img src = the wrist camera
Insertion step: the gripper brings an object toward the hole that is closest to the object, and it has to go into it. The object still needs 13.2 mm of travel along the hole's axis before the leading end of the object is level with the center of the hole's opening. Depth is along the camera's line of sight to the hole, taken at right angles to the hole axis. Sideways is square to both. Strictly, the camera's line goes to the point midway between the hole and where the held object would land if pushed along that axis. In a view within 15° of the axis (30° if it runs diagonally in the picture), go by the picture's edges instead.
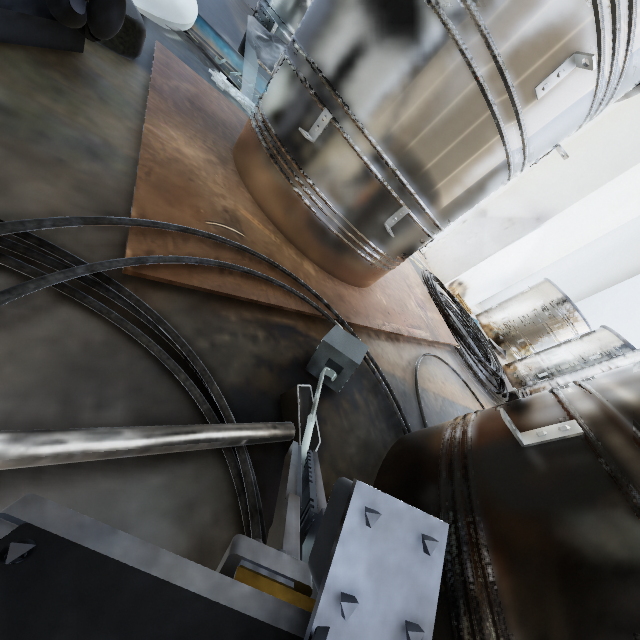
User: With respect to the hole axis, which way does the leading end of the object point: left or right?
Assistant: Left
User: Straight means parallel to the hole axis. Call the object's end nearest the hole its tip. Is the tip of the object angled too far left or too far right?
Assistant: Too far left
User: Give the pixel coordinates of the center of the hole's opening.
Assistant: (334, 366)
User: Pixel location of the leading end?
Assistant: (329, 371)
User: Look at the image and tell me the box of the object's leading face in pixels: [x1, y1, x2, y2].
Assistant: [322, 366, 336, 377]
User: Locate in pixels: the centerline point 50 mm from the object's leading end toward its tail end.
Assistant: (321, 408)
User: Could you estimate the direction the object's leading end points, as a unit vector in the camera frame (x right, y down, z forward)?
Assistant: [0.16, -0.43, 0.89]
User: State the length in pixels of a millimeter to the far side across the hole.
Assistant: 0.7
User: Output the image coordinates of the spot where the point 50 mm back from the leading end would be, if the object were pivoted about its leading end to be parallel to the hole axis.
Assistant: (306, 402)
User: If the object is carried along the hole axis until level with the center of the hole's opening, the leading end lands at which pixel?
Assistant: (333, 365)
